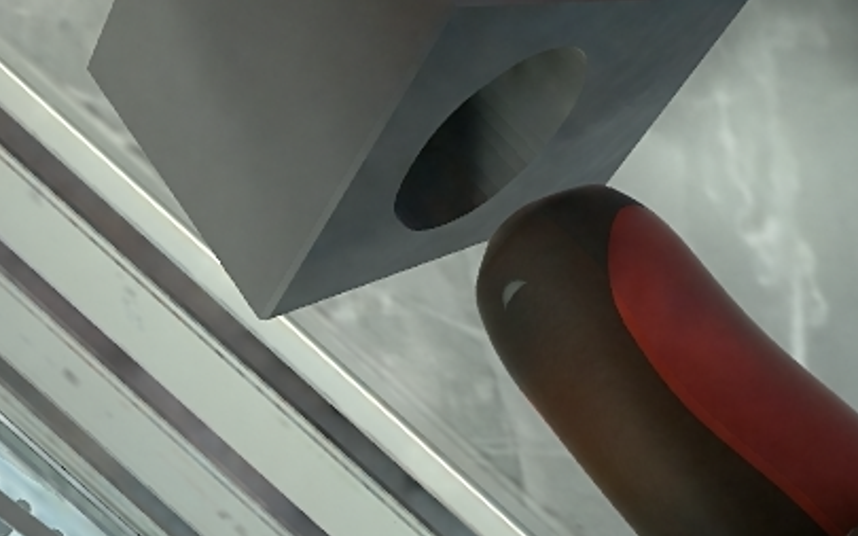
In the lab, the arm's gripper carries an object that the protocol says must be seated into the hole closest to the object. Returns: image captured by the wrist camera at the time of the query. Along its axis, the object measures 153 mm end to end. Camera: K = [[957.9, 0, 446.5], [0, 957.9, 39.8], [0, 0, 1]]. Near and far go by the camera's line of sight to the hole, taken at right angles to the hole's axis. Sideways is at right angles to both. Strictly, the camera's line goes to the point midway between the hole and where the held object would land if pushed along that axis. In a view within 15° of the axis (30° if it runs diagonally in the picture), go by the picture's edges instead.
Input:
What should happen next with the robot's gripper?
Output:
Shift the object 4 mm right. Then slide it straight in.
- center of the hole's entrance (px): x=495, y=142
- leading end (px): x=518, y=222
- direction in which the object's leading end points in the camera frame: [-0.63, -0.65, 0.43]
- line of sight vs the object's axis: 75°
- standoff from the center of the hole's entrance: 8 mm
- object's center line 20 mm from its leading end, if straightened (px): x=670, y=390
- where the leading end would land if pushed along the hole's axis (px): x=468, y=166
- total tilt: 2°
